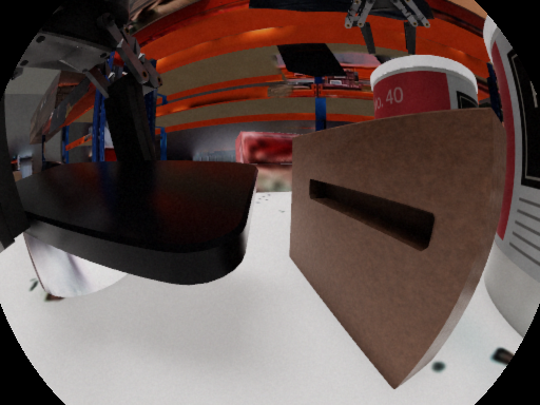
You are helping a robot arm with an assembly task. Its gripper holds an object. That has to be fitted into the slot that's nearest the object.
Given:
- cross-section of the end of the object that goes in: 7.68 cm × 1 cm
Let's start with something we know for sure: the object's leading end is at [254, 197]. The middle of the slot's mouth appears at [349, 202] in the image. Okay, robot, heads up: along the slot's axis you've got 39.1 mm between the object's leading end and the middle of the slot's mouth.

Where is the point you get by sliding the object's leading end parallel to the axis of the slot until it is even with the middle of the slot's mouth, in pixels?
[352, 193]
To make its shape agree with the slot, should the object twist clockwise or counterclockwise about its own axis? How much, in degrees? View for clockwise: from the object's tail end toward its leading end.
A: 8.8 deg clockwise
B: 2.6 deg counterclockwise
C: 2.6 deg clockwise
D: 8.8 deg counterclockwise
D
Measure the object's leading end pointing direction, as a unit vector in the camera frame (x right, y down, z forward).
[1.00, 0.07, 0.03]
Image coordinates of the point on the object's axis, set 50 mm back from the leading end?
[128, 189]
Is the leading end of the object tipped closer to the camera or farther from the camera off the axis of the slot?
closer
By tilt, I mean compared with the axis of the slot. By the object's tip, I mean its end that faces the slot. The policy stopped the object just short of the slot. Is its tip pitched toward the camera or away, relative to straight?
Its tip is pitched toward the camera.
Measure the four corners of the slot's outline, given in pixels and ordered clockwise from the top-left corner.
[309, 178], [435, 214], [426, 254], [308, 198]
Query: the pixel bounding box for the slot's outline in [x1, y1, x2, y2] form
[308, 178, 435, 254]
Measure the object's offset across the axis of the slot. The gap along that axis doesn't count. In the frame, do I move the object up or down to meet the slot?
down
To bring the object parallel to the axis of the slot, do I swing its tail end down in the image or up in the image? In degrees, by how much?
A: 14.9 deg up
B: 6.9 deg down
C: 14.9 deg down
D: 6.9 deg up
B
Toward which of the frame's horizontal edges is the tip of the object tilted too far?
Toward the bottom edge
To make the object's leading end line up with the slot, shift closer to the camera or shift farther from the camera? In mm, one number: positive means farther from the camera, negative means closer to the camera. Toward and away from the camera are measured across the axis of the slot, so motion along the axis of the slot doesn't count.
2.0
